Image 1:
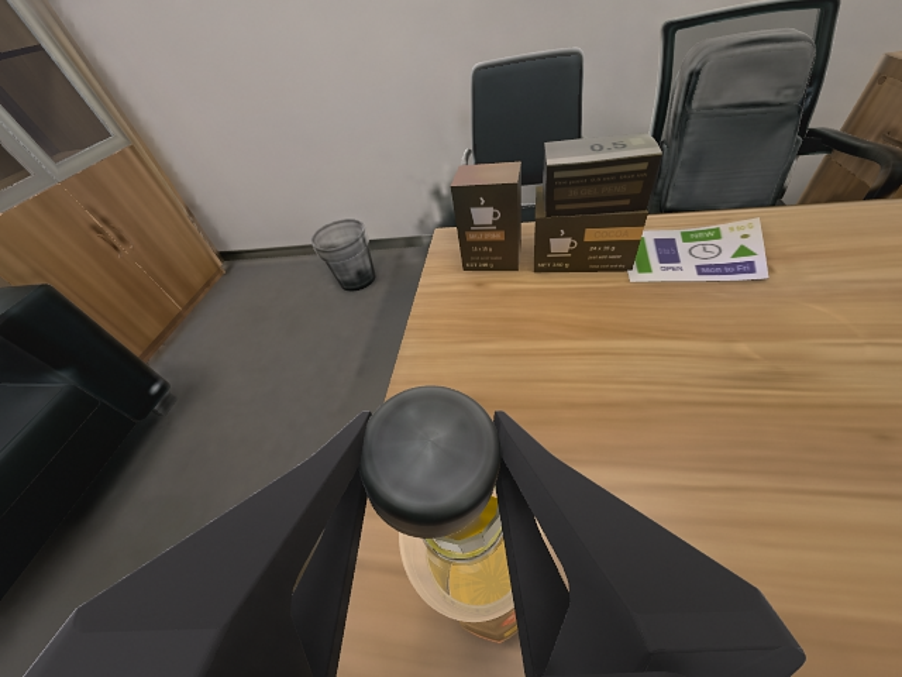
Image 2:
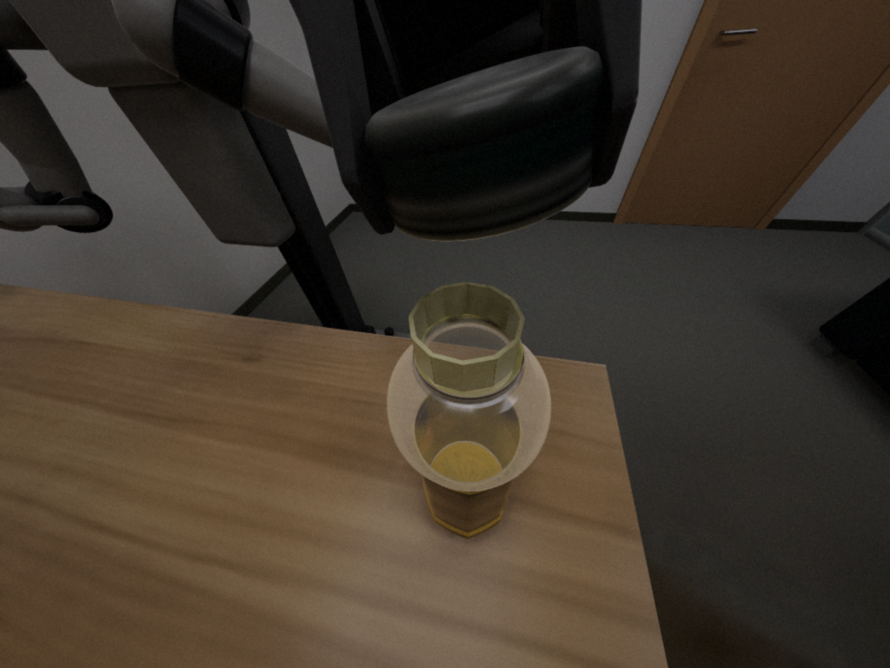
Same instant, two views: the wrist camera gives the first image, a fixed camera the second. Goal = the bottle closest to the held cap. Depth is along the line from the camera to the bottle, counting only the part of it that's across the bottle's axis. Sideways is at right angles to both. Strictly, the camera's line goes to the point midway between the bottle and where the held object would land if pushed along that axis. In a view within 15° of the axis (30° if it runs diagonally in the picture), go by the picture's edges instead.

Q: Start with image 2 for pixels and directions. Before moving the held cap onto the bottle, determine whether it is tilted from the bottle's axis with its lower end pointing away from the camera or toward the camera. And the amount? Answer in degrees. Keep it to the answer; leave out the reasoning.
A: Toward, 1 deg
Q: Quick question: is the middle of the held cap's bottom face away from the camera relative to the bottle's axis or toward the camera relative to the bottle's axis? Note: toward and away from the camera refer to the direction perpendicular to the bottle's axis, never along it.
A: Away
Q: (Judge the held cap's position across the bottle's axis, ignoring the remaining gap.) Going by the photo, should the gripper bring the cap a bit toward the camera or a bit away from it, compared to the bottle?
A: A bit toward the camera, 3 mm.
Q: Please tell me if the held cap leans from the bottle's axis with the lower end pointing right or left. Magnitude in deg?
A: Right, 10 deg
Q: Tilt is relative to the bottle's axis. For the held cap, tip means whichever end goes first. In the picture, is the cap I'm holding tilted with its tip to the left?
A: No
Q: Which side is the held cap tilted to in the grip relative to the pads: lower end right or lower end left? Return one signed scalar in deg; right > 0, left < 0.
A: -1
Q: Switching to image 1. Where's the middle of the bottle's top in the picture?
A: (457, 493)
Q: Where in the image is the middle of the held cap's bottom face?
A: (430, 466)
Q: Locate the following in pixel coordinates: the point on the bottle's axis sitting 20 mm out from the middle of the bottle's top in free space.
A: (450, 474)
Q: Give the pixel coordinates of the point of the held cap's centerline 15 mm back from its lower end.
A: (430, 445)
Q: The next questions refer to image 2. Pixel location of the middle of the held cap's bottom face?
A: (484, 191)
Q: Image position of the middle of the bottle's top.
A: (465, 317)
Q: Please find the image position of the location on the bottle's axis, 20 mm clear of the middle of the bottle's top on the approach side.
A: (465, 261)
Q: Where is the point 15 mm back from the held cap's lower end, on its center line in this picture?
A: (473, 104)
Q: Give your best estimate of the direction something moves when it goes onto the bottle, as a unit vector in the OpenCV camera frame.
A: [0.06, 0.67, 0.74]
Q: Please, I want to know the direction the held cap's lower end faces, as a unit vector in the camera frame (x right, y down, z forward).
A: [0.24, 0.67, 0.70]
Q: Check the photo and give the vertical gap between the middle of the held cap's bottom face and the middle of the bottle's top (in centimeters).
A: 3.5 cm
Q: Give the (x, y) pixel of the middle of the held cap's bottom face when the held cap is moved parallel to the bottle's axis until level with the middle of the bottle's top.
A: (478, 310)
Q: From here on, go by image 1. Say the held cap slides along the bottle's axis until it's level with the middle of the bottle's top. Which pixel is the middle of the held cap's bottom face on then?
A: (447, 502)
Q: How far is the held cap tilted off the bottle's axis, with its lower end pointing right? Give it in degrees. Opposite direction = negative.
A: -9
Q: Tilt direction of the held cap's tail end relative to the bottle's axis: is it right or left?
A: Right
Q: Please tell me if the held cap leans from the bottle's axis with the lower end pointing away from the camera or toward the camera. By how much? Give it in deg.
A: Away, 5 deg
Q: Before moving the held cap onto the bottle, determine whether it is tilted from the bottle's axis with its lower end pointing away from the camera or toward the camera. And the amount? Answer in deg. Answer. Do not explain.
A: Away, 5 deg
